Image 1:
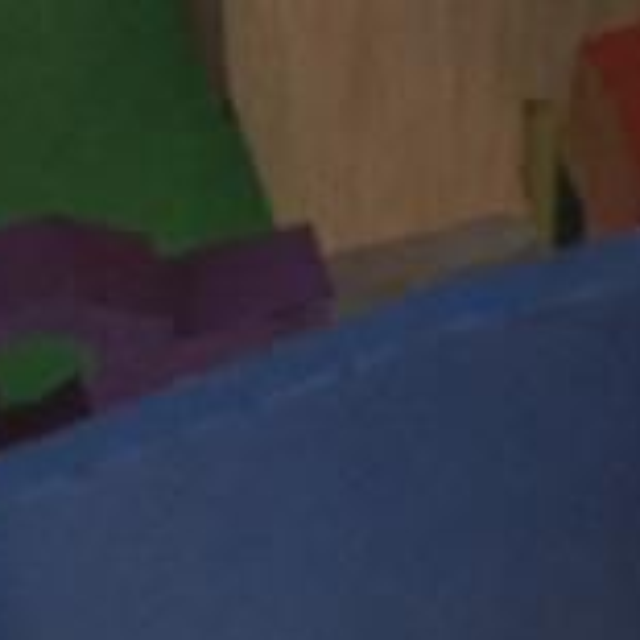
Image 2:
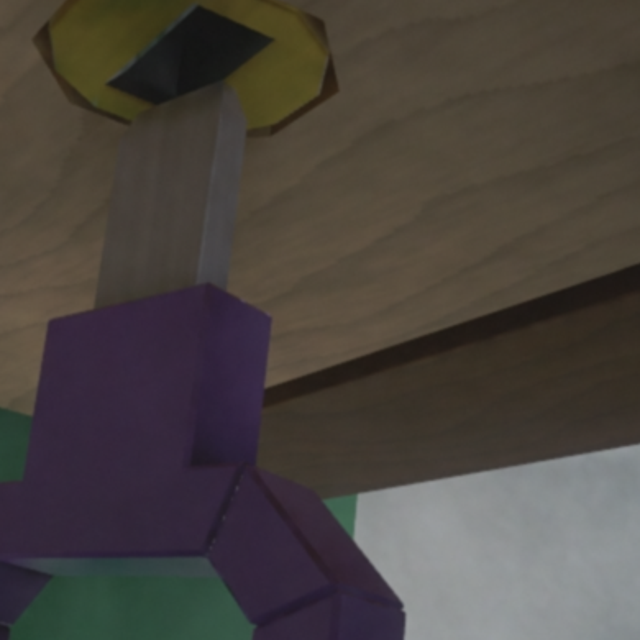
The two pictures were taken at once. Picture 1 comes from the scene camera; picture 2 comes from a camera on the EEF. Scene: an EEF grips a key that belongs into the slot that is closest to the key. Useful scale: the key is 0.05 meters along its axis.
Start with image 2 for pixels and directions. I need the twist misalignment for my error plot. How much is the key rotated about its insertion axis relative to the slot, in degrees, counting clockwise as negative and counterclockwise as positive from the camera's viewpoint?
-16°
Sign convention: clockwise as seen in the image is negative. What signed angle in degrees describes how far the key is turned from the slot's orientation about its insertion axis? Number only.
-16
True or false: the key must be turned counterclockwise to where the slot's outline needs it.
True
